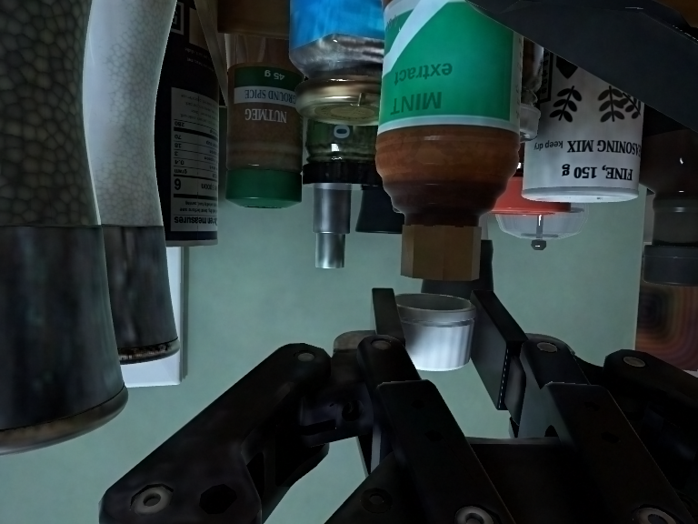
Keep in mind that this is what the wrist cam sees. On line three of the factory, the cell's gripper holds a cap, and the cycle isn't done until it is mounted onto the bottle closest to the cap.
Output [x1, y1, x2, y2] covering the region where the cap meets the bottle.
[340, 210, 530, 400]
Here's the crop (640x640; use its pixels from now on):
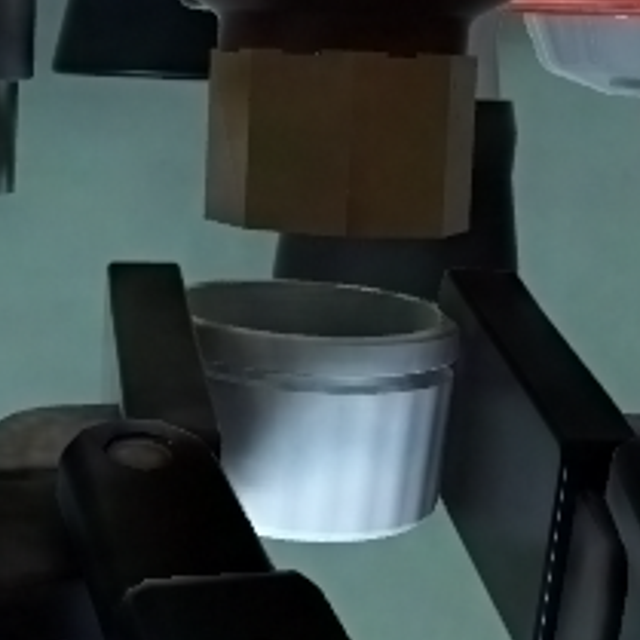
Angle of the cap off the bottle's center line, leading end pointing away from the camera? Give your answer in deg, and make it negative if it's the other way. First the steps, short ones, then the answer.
Leading end at (305, 307)
10 mm back along its center line: (299, 406)
If it were straight, that would be at (301, 408)
The difference has a component of 1.2 px away from the camera
At about 1.98 px/mm, that's 1.2 / 1.98 = 0.6 mm
Its tail end leans asin(0.6 / 10) = 3° that way, so its leading end points towards the camera
Final answer: -3
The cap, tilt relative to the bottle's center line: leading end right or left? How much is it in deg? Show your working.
Leading end at (305, 307)
10 mm back along its center line: (299, 406)
If it were straight, that would be at (301, 408)
The difference has a component of 1.5 px left
At about 10.28 px/mm, that's 1.5 / 10.28 = 0.1 mm
Its tail end leans asin(0.1 / 10) = 1° that way, so its leading end points right
Final answer: right, 1°
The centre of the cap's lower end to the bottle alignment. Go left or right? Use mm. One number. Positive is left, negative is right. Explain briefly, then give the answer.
Leading end at (305, 307), bottle at (335, 224)
Gap along the axis ≈ 8.7 mm
Pushed straight on, it lands at (309, 219)
Its miss has a component of 25.8 px left
Scale that way ≈ 10.53 px/mm
Offset = 25.8 / 10.53 = 2.5 mm
Final answer: -2.5
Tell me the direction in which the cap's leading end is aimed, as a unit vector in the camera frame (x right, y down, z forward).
[0.04, -0.99, -0.13]
